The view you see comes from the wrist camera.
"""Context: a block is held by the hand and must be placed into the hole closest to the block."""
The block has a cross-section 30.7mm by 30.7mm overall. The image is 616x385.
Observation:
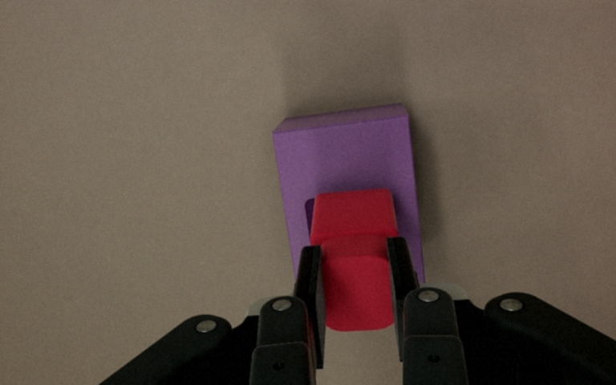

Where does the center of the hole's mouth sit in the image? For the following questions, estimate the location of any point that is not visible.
(346, 231)
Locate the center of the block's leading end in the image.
(355, 225)
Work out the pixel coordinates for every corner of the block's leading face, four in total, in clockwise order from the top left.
(314, 193), (391, 187), (395, 257), (321, 261)
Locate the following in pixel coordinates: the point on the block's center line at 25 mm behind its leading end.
(356, 253)
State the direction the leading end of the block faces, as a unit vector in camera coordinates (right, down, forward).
[0.07, -0.35, 0.94]
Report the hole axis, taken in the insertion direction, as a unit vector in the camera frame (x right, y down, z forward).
[0.09, -0.25, 0.96]
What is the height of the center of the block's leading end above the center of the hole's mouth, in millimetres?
3.8
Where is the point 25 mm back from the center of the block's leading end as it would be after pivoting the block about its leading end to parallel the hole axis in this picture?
(355, 247)
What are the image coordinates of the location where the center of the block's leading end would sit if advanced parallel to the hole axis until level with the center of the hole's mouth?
(355, 222)
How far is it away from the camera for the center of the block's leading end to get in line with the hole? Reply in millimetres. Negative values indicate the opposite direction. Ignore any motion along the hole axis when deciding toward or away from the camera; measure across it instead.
3.9
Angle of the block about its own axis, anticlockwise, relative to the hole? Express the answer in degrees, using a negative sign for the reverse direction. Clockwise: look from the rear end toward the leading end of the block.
-2
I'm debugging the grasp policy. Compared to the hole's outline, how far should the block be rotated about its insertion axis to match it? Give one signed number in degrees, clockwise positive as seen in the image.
-2°
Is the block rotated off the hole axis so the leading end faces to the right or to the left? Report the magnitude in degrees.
1° left
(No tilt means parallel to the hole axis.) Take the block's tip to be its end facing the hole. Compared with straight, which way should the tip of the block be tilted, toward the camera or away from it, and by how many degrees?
Away from the camera, 6°
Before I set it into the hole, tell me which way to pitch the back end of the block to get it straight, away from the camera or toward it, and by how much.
Toward the camera by 6°
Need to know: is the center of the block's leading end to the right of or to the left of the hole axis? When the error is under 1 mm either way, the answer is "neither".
Right
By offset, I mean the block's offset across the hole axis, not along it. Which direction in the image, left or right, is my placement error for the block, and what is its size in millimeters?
Right, 3.6 mm
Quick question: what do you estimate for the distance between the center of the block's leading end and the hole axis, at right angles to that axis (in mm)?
5.3
